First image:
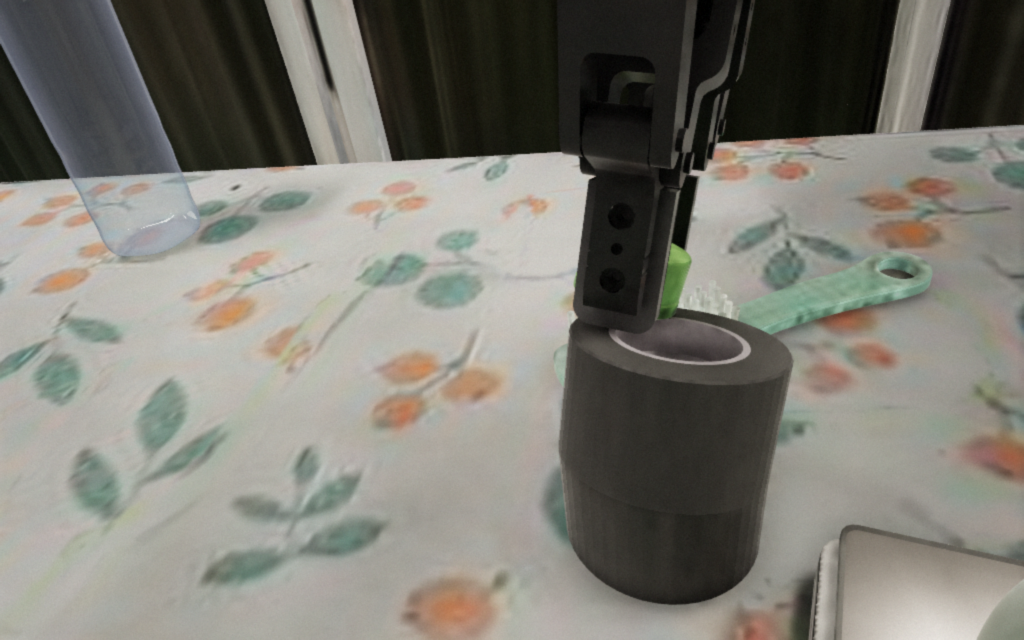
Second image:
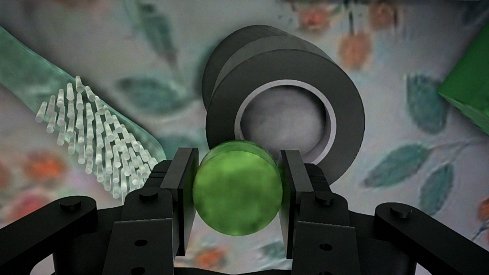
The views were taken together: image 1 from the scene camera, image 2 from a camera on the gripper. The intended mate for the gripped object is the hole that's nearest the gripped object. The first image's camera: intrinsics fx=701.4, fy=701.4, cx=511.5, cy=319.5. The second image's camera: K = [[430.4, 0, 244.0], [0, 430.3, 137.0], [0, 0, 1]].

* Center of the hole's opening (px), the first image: (678, 338)
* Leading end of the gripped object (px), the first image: (623, 297)
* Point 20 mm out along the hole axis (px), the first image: (689, 263)
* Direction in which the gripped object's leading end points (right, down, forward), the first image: [-0.23, 0.90, 0.37]
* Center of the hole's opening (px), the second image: (285, 129)
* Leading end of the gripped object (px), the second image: (238, 180)
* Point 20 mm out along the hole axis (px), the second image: (290, 150)
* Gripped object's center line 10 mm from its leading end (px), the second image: (237, 188)
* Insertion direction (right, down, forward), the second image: [0.01, -0.35, 0.94]
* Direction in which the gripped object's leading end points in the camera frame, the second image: [0.01, -0.18, 0.98]
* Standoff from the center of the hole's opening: 4 mm
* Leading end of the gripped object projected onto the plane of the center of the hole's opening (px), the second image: (238, 175)
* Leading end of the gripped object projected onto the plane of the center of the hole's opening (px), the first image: (622, 309)
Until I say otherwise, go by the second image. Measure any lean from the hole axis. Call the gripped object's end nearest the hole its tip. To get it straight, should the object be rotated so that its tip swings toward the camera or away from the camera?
Toward the camera
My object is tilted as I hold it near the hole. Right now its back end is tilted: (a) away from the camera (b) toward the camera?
b
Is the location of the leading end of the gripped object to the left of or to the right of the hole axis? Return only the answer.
Left
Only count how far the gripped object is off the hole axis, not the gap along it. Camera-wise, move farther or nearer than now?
Nearer
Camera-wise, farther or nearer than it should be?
Farther
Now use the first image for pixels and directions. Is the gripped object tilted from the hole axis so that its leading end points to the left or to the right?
Left
